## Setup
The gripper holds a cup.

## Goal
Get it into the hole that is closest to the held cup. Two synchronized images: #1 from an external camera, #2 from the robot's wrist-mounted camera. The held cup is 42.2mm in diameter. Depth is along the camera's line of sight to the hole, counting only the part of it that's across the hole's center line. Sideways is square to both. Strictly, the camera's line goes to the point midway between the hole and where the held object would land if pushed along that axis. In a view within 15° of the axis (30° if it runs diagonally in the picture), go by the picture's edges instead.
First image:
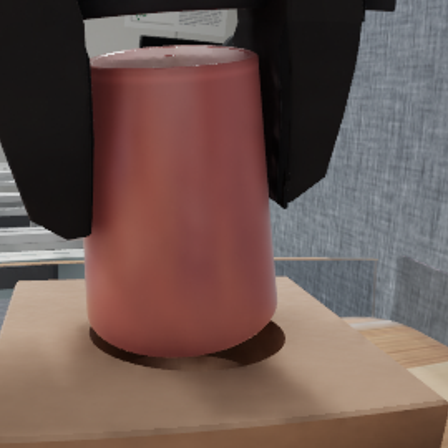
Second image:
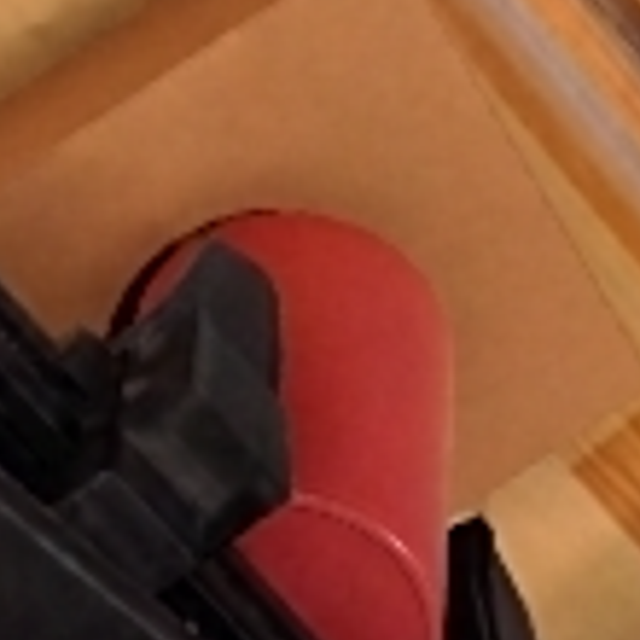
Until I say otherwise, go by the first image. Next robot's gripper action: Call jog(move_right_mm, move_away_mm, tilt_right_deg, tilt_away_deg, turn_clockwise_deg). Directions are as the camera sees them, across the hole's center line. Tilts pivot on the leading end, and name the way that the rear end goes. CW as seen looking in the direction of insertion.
jog(1.5, -3.5, 5, 14, 0)
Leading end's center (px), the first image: (181, 300)
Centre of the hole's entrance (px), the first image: (187, 330)
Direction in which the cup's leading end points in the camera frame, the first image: [-0.03, 0.84, 0.54]
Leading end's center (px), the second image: (290, 359)
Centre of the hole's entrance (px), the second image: (260, 356)
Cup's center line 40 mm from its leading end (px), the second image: (280, 552)
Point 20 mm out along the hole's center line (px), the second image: (296, 438)
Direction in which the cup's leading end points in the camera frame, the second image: [0.09, -0.28, 0.96]
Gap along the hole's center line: 5.8 mm
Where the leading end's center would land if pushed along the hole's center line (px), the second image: (280, 337)
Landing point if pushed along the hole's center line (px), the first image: (181, 324)
